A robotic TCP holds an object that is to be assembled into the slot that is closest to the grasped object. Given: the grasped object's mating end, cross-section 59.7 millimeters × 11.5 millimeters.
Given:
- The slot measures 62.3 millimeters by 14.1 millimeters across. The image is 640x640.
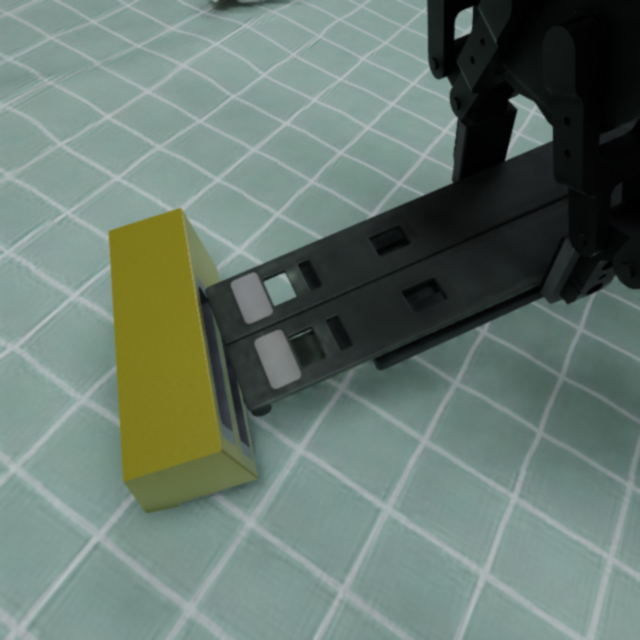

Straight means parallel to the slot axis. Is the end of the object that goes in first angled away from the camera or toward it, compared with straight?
toward

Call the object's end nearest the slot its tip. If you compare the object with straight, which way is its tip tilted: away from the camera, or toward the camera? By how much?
Toward the camera, 5 degrees

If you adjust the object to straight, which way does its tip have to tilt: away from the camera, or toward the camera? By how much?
Away from the camera, 5 degrees

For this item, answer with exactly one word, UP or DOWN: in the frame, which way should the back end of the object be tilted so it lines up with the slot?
DOWN

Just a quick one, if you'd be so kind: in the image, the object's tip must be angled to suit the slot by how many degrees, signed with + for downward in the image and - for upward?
-6°

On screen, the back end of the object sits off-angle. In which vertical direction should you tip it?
Down
